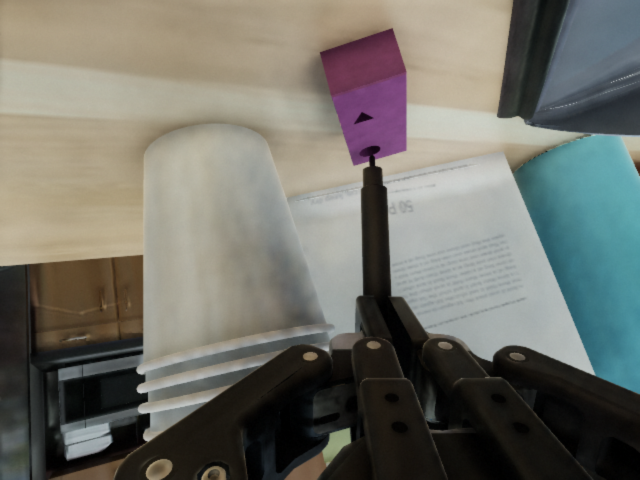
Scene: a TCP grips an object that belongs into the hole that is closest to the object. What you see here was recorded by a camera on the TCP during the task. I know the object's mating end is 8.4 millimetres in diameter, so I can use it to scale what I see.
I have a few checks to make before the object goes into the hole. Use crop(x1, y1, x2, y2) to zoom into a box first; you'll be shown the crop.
crop(330, 120, 440, 230)
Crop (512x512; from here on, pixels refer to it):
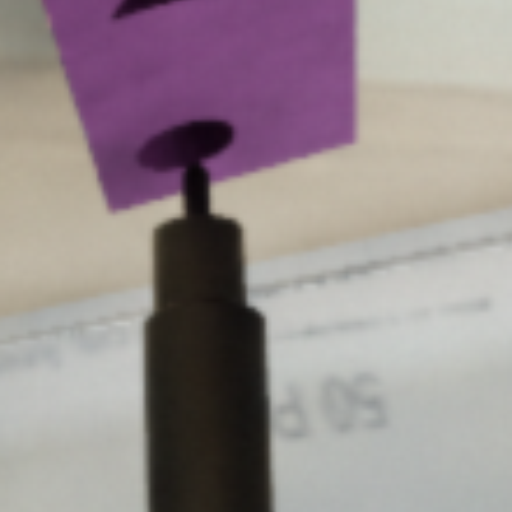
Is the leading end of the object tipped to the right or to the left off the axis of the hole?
right
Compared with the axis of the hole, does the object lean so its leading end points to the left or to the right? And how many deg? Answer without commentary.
12° right
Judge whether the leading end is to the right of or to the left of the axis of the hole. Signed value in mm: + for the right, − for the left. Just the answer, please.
0.4
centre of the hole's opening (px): x=185, y=145
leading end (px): x=195, y=164
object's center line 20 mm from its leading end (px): x=202, y=367
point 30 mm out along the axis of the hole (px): x=267, y=441
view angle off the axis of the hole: 65°
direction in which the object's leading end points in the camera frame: [0.00, -0.97, 0.25]
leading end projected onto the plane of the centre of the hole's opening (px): x=187, y=136
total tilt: 12°
